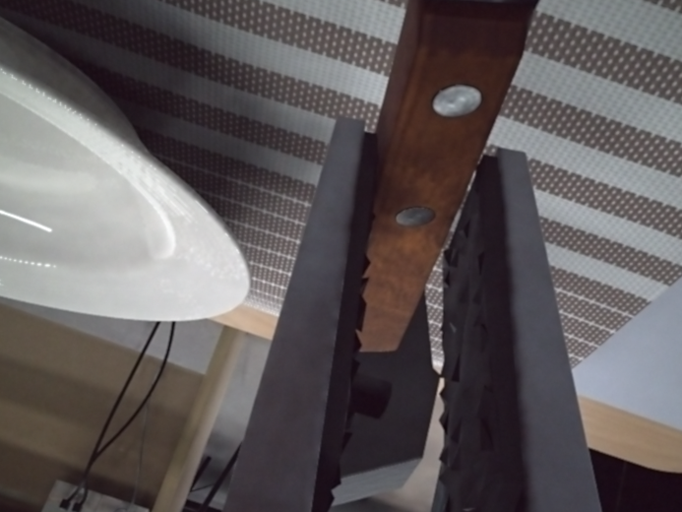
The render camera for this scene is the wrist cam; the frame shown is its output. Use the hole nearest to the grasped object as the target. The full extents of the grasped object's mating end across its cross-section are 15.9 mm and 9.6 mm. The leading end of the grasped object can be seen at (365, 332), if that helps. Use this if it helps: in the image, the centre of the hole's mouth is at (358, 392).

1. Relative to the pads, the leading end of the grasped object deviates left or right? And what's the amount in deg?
1° right
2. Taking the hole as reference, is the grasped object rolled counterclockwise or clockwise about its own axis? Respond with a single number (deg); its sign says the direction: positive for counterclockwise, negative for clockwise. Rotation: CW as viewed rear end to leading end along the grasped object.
17
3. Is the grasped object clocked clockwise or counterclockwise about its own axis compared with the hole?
counterclockwise
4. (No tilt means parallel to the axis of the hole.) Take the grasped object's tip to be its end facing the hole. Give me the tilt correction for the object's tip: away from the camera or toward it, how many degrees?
Toward the camera, 3°
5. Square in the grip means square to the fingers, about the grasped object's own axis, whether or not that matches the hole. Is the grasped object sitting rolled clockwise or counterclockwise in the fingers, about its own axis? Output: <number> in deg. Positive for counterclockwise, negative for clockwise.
10
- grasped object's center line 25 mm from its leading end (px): (381, 285)
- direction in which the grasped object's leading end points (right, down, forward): [-0.12, 0.44, 0.89]
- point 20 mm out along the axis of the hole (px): (368, 364)
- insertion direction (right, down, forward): [-0.12, 0.50, 0.86]
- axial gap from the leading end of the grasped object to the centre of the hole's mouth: 34.7 mm
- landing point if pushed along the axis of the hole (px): (349, 386)
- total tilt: 4°
